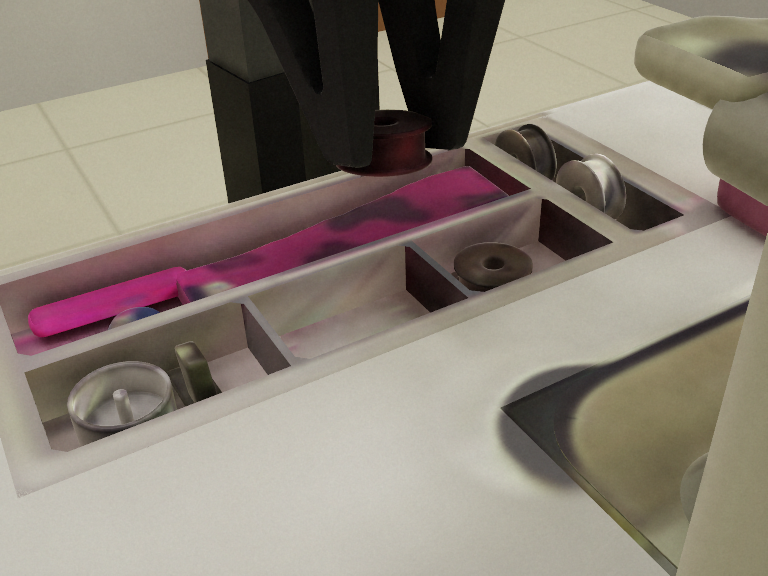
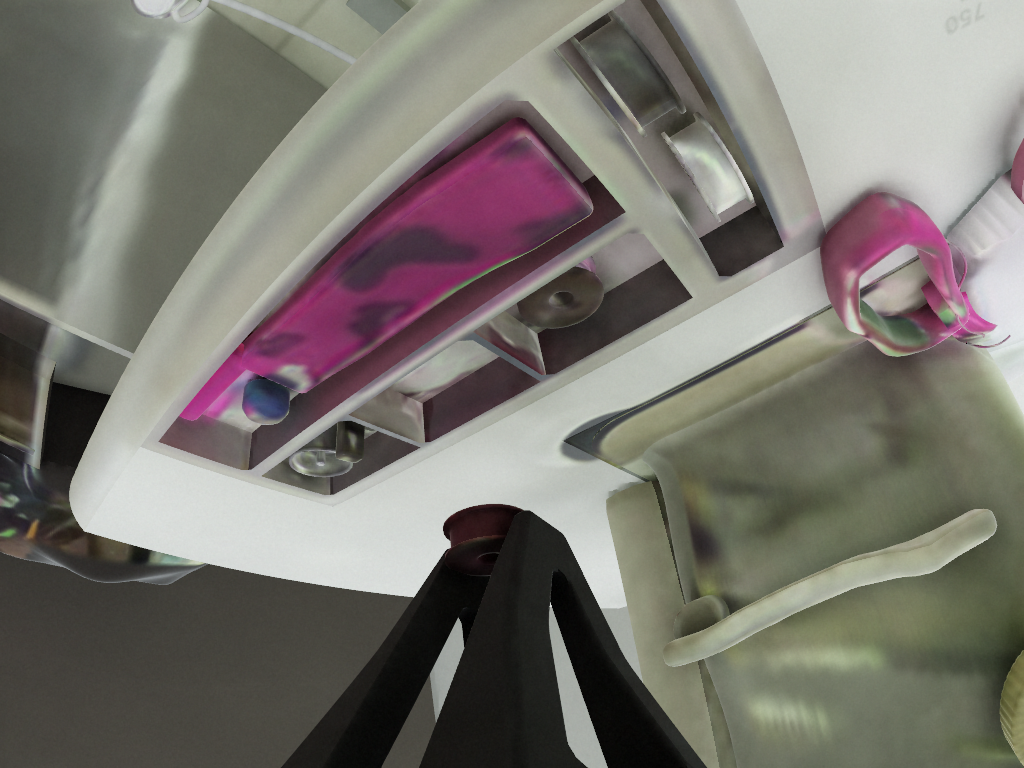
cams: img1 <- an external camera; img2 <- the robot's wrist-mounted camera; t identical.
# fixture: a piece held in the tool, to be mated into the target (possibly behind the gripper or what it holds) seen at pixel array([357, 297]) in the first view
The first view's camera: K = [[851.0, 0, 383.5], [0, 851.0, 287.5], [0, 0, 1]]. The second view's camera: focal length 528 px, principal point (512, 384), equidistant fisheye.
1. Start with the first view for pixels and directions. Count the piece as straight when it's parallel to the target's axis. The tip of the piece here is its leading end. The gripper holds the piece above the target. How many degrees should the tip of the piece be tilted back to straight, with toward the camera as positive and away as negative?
-10°

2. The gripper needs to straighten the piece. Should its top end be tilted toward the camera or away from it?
toward

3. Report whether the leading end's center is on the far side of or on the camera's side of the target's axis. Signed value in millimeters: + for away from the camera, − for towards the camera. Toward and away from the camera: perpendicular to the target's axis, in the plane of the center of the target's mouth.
-1.4
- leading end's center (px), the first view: (383, 161)
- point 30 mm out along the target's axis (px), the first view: (350, 185)
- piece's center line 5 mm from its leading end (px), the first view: (383, 138)
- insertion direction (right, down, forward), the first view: [0.03, 0.82, 0.58]
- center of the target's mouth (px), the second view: (442, 398)
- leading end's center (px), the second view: (487, 525)
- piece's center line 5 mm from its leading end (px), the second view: (489, 545)
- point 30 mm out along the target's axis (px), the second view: (452, 505)
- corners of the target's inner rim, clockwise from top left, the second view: (347, 414), (466, 335), (541, 381), (425, 445)
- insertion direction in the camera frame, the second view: [-0.14, -0.83, 0.54]
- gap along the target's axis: 36.1 mm
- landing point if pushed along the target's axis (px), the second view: (470, 395)
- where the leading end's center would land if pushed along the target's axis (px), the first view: (388, 299)

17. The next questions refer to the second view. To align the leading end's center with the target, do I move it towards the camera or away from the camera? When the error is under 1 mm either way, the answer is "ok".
ok

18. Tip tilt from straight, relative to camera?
9° away from the camera.
